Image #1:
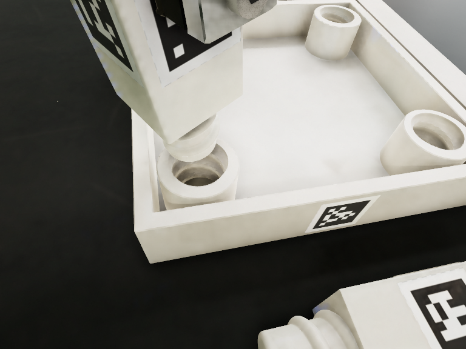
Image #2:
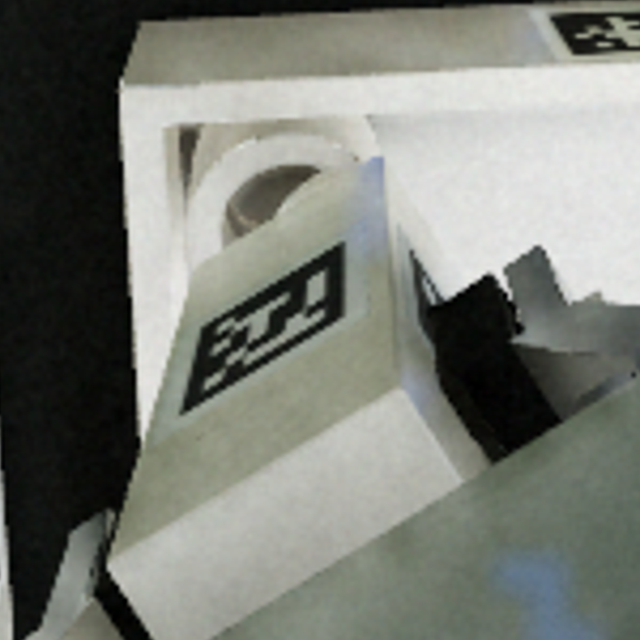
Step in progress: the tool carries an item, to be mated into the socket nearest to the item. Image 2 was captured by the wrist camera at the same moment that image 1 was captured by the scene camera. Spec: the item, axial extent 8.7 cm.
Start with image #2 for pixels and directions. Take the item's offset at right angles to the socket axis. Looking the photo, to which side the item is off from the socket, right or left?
Right
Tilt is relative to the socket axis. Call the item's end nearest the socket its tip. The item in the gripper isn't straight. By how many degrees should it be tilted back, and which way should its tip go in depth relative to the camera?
7°, tip toward the camera
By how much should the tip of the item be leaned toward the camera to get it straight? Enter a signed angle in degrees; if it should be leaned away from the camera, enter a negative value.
7°
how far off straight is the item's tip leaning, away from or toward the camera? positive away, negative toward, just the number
+7°
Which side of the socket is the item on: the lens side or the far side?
the lens side
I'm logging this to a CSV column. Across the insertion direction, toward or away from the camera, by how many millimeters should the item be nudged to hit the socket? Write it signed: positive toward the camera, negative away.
-1.3
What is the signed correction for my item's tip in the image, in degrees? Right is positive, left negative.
-3°
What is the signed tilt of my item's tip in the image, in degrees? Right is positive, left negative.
3°
